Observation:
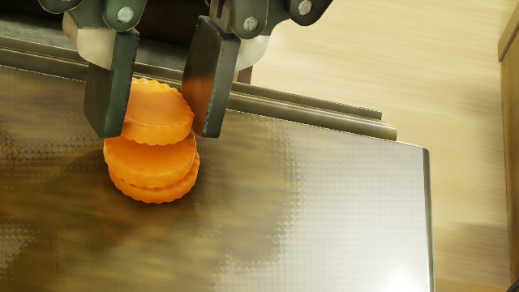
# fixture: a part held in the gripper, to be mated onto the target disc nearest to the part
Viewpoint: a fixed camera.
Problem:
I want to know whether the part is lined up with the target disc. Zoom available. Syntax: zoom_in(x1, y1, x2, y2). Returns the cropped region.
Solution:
zoom_in(80, 30, 260, 210)
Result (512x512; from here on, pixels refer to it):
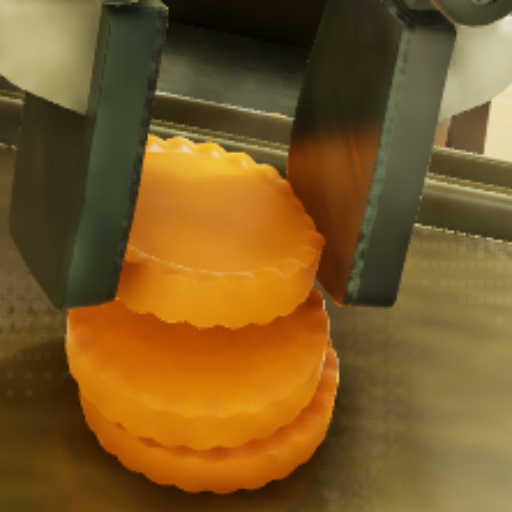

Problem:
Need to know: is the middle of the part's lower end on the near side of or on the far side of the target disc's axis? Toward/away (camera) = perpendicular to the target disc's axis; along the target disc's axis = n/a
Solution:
far side

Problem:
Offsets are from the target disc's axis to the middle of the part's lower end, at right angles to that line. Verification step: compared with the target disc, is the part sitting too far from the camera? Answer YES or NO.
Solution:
YES

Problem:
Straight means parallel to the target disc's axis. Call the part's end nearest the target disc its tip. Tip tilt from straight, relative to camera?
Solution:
15° toward the camera.

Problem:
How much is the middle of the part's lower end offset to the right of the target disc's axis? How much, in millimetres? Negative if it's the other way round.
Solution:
-2.9

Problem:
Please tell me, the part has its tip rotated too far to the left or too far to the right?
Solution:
Too far to the left.

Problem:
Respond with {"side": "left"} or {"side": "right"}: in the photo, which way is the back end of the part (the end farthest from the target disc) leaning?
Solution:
{"side": "right"}

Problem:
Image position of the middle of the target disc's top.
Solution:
(200,314)

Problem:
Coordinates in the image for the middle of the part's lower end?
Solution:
(184,253)

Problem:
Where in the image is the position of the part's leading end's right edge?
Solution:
(312,281)

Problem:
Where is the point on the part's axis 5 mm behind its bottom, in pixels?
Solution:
(193,219)

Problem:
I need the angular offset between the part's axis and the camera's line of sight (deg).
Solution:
58

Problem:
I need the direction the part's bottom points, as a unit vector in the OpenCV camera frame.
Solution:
[-0.27, 0.81, 0.53]

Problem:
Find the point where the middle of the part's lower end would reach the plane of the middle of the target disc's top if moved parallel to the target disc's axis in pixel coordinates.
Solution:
(179,294)
